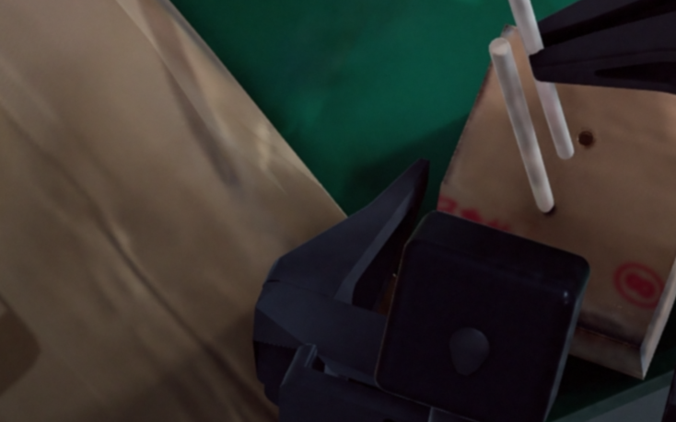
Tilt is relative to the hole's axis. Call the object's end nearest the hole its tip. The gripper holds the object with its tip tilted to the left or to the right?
The tip is tilted to the right.
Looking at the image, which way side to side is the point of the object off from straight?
Right
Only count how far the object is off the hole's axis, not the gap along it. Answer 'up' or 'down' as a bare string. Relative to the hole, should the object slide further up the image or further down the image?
up
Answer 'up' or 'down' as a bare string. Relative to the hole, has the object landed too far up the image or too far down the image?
down
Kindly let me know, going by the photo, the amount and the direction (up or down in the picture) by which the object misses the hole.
Down, 6.9 mm
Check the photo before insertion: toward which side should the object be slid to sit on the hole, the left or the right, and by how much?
The right, 5.8 mm
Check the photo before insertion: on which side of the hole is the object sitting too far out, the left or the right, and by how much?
The left, 5.8 mm
